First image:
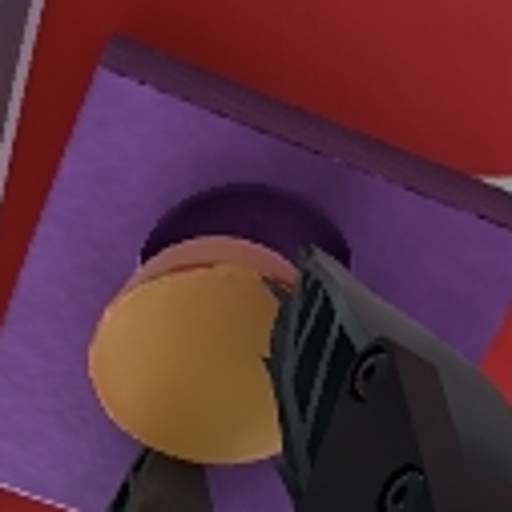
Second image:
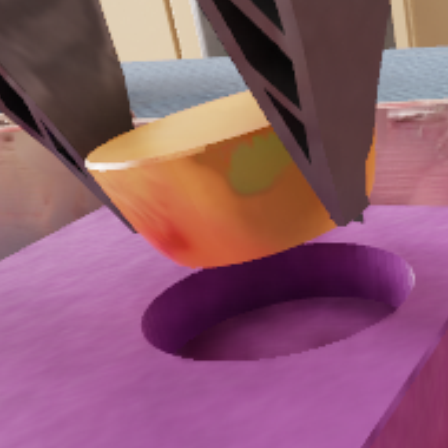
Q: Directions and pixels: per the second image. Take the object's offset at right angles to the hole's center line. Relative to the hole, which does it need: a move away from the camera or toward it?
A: toward
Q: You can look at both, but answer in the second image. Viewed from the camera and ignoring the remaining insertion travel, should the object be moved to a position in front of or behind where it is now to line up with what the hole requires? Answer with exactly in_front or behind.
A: in_front
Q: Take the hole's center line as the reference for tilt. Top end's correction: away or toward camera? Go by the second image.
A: toward
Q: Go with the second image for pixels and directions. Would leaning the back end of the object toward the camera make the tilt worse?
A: No
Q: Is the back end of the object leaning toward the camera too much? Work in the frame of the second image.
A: No
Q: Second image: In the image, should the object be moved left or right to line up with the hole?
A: Left
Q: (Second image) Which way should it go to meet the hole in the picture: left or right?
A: Left
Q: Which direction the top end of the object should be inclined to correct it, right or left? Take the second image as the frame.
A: It should be inclined to the right.
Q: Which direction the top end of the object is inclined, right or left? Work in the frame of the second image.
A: It is inclined to the left.
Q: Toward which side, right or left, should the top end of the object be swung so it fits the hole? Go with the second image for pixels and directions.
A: right
